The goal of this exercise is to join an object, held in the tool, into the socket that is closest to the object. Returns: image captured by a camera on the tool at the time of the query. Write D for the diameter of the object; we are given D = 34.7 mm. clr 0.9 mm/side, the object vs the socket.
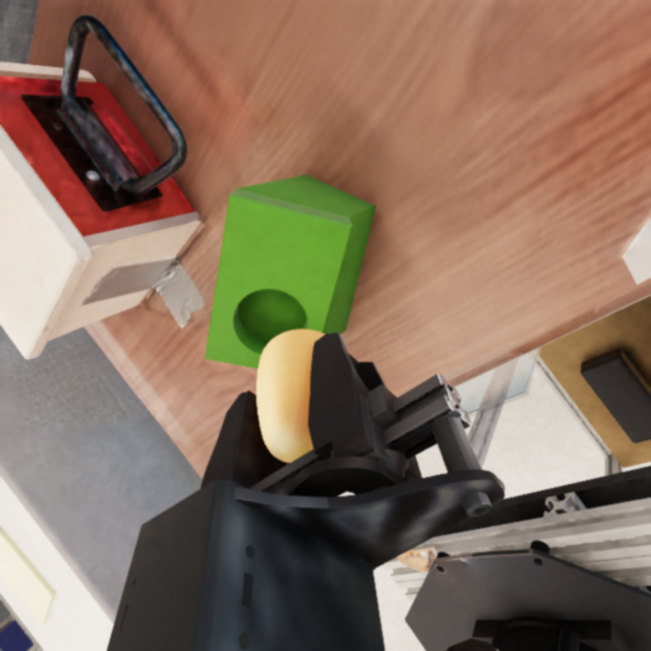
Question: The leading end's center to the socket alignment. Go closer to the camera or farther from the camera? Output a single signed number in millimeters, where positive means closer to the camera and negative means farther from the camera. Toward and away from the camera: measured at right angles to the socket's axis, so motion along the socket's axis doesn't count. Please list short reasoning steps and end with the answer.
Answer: Leading end at [305, 367], socket at [270, 323]
Gap along the axis ≈ 49.7 mm
Pushed straight in, it lands at [305, 314]
Its miss has a component of 12.1 px closer to the camera
Scale that way ≈ 1.85 px/mm
Offset = 12.1 / 1.85 = 6.5 mm
=> -6.5
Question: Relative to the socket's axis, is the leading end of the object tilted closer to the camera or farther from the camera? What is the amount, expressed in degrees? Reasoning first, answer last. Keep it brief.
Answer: If it were straight, the object would be seen about 31° from end-on
It's seen about 35° from end-on
Its tail end leans 35 - 31 = 4° farther from the camera, so its leading end points closer to the camera
=> closer, 4°
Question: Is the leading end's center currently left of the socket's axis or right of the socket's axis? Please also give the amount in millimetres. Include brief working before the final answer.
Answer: Leading end at [305, 367], socket at [270, 323]
Gap along the axis ≈ 49.7 mm
Pushed straight in, it lands at [305, 314]
Its miss has a component of 34.1 px right
Scale that way ≈ 2.04 px/mm
Offset = 34.1 / 2.04 = 16.7 mm
=> right, 16.7 mm
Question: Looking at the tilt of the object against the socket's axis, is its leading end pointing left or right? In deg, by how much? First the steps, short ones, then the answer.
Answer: Leading end at [305, 367]
30 mm back along its center line: [295, 420]
If it were straight, that would be at [305, 416]
The difference has a component of 9.0 px left
At about 3.13 px/mm, that's 9.0 / 3.13 = 2.9 mm
Its tail end leans asin(2.9 / 30) = 6° that way, so its leading end points right
=> right, 6°
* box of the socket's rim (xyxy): [233, 288, 307, 355]
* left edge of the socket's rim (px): [233, 320]
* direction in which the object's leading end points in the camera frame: [0.06, -0.48, 0.88]
